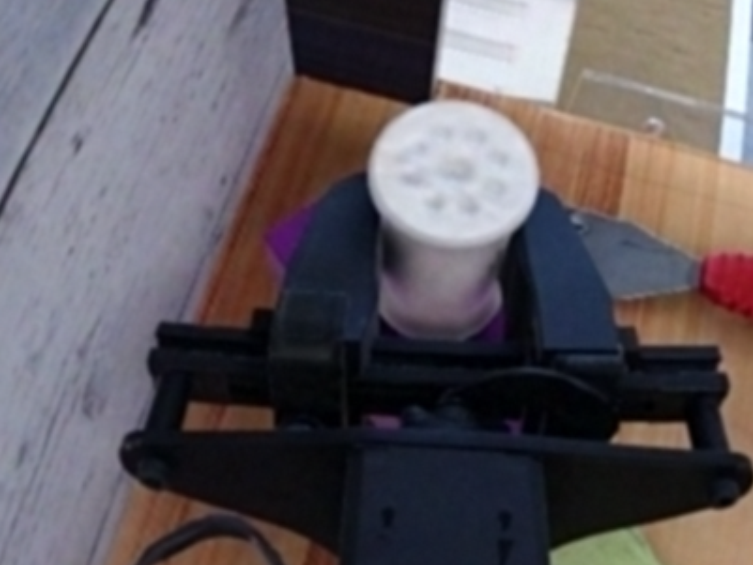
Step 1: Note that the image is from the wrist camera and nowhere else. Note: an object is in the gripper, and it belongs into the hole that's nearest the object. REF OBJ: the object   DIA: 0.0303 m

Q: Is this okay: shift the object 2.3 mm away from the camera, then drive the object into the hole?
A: Not yet. Tilt the object's upper end 4° towards the camera, pivoting on its lower end. Then make that move, and push it straight in.
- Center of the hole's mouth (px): (438,277)
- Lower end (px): (437,282)
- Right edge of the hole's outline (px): (507,292)
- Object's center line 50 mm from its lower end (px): (454,169)
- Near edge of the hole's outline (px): (423,344)
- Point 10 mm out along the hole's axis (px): (441,262)
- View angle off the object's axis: 24°
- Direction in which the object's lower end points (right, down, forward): [-0.05, 0.53, 0.85]
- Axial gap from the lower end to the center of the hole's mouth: 2.9 mm
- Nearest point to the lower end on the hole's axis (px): (439,273)
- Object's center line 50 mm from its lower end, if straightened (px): (458,187)
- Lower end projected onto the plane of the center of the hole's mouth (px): (436,286)
